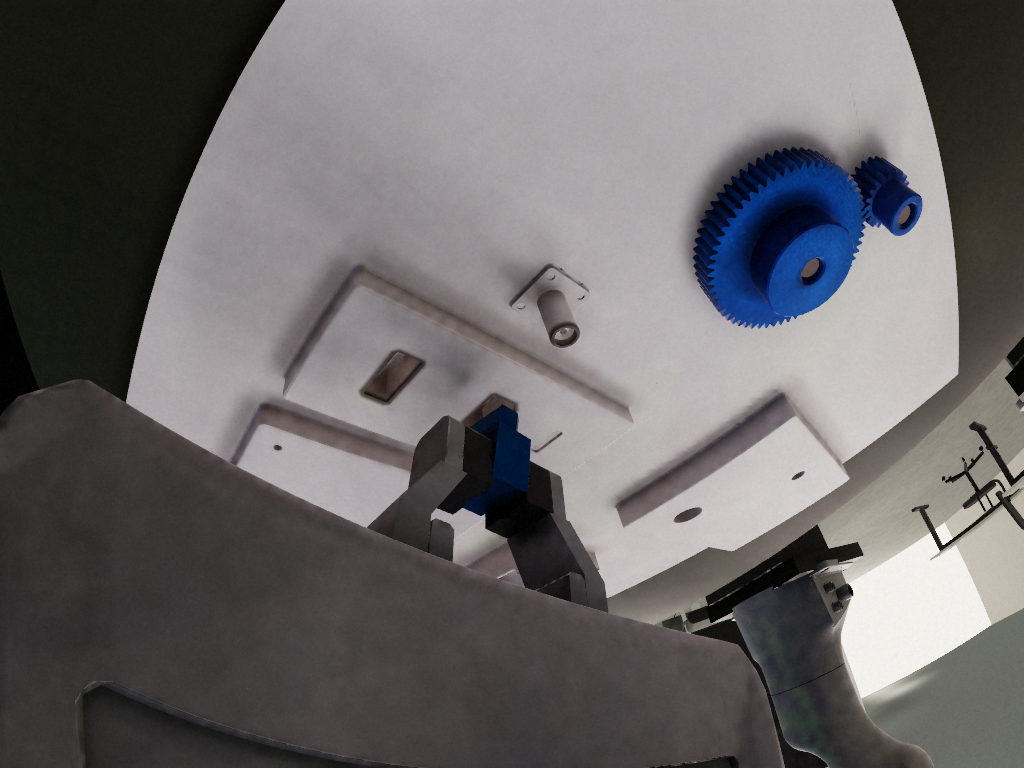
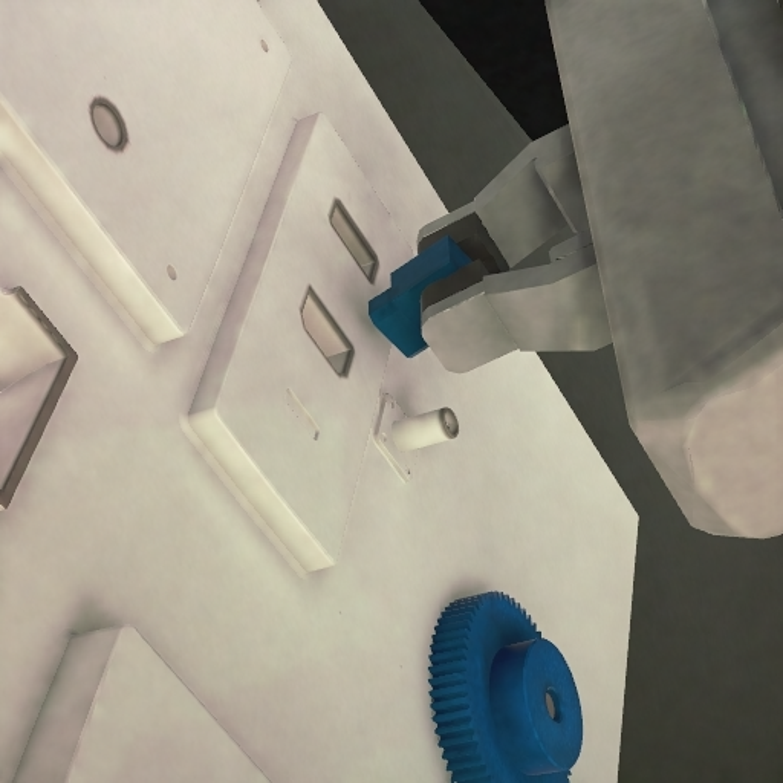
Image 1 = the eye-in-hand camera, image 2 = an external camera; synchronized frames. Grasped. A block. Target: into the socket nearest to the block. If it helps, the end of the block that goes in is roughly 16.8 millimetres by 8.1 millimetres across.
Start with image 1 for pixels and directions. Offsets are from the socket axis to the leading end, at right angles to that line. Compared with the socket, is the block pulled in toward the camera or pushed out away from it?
Pulled in

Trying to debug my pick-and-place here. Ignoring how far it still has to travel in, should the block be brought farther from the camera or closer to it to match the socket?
Farther

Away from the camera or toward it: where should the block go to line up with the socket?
Away from it

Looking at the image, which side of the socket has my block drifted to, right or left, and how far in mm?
Right, 2 mm

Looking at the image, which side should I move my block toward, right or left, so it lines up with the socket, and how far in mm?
Left, 2 mm

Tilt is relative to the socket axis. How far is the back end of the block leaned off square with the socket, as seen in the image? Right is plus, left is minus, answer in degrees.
-14°

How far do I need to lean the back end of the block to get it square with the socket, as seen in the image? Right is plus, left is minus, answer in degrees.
14°
